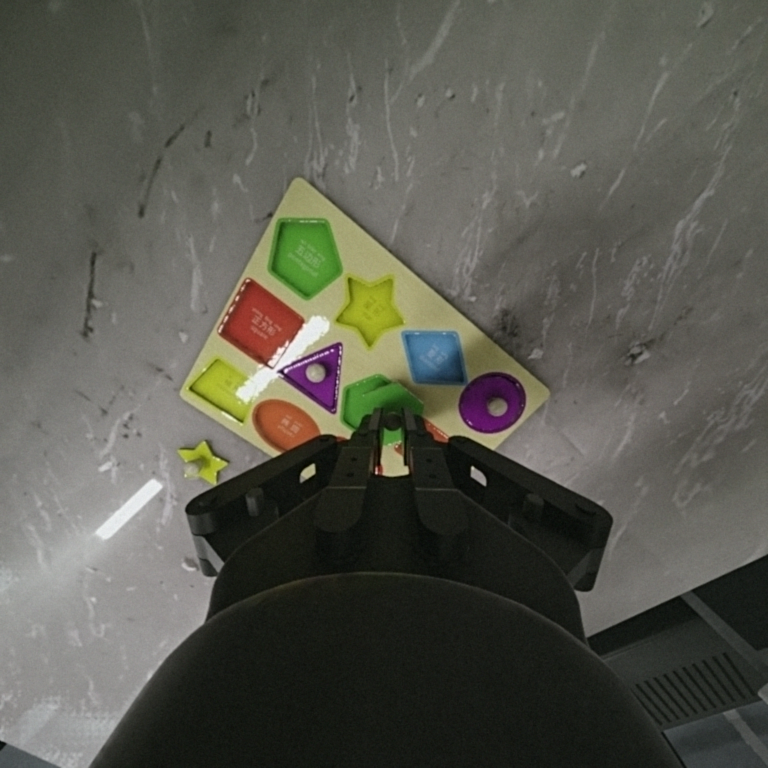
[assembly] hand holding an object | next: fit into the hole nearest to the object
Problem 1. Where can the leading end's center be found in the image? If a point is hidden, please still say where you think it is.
(390,414)
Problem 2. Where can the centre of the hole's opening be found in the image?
(374,409)
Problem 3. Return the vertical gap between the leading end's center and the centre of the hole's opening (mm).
8.8
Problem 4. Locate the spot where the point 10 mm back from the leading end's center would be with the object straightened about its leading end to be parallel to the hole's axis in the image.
(390,420)
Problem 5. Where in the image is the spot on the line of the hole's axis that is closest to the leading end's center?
(373,414)
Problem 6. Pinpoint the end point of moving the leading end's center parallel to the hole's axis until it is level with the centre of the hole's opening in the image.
(390,409)
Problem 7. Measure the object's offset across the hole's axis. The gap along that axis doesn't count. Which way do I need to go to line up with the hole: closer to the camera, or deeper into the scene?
Deeper into the scene.
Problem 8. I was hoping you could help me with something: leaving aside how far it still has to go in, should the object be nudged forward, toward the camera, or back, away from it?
back
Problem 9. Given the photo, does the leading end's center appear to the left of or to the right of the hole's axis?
right
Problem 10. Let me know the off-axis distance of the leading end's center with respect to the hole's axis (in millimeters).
12.4
